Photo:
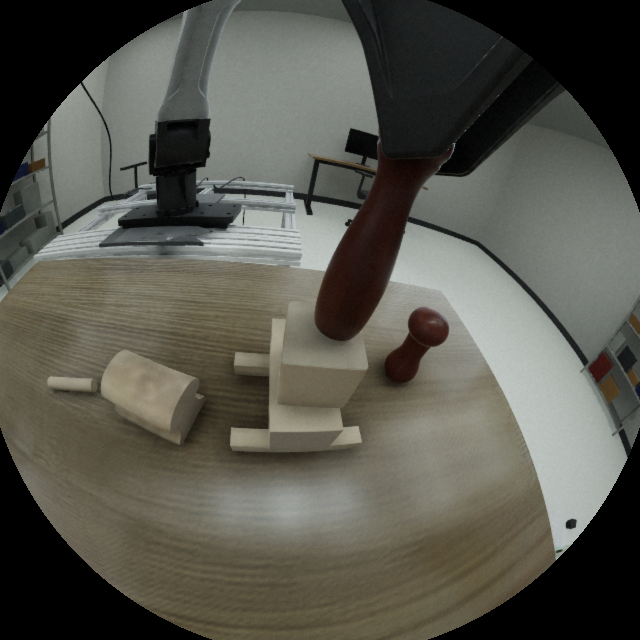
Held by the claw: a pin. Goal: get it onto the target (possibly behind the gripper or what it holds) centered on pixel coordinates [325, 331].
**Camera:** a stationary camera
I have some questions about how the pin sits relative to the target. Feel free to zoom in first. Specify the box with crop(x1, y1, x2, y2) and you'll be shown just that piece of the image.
crop(160, 80, 530, 450)
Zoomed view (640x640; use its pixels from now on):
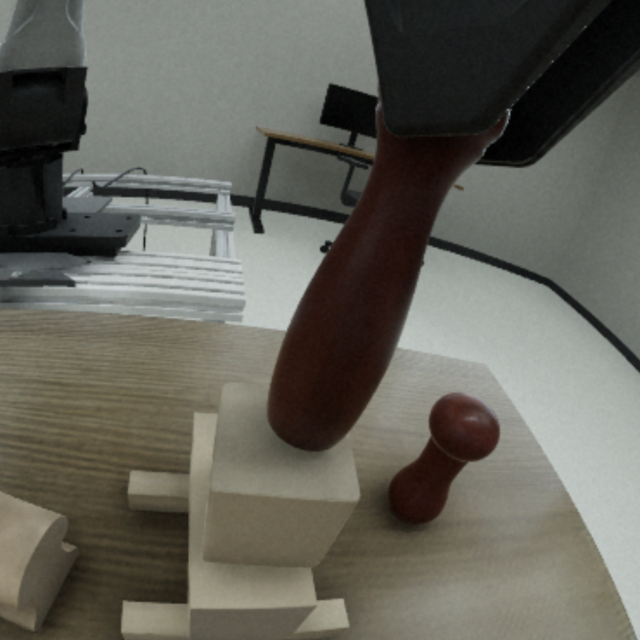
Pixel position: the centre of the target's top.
(285, 435)
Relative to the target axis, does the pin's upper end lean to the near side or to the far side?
Near side
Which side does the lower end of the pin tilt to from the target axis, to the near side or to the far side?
Far side
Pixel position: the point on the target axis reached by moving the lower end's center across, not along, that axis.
(287, 429)
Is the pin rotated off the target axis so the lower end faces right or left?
Left
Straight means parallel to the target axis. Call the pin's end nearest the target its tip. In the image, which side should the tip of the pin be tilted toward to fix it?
Right
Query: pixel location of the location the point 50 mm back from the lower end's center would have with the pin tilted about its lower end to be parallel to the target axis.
(385, 172)
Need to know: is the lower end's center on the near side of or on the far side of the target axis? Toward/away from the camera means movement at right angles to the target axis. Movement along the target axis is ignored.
Far side
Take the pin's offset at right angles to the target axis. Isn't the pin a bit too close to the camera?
No
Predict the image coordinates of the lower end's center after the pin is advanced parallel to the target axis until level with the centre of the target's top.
(302, 427)
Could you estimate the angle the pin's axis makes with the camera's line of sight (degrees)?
46°
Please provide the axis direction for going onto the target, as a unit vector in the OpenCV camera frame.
[-0.20, 0.72, 0.66]
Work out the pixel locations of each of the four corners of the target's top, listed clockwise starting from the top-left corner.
(222, 379), (340, 396), (363, 503), (209, 489)
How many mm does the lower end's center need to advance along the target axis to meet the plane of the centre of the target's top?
1.8 mm
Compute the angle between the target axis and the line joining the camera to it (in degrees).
46°
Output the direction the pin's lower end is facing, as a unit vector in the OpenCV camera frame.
[-0.25, 0.67, 0.70]
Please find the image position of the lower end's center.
(304, 421)
